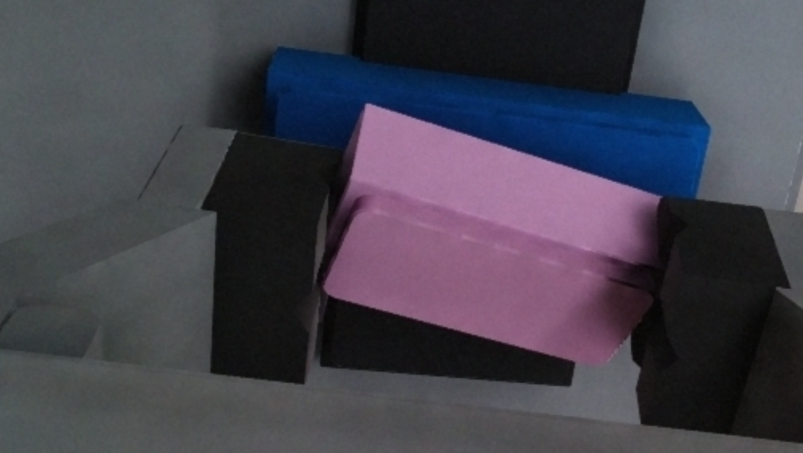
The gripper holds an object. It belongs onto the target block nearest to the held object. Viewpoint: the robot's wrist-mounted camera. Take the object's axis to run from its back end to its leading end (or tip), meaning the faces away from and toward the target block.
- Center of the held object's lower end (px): [497, 204]
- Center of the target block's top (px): [488, 175]
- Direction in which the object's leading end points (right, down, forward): [0.01, -0.75, 0.67]
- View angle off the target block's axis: 21 degrees
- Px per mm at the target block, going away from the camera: 8.7
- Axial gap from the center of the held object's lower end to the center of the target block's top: 9.2 mm
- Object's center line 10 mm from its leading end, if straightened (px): [504, 244]
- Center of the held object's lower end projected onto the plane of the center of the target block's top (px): [491, 172]
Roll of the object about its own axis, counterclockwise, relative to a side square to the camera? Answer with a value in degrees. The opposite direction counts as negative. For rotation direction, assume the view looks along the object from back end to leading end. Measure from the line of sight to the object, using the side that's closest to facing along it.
-17
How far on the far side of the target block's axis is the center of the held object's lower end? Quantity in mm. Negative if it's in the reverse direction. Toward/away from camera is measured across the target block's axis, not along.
-0.3
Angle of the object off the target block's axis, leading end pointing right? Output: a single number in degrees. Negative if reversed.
11
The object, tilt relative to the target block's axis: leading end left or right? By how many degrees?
Right, 11 degrees
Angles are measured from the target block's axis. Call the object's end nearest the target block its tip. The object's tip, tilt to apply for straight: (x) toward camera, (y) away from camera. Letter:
y
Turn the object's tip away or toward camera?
away
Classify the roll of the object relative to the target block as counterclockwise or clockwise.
Clockwise
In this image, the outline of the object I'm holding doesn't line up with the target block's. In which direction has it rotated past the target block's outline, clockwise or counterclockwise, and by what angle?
Clockwise, 12°.
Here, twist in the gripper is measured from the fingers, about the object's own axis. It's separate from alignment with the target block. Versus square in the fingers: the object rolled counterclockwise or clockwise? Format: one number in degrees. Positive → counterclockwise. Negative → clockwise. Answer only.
-13
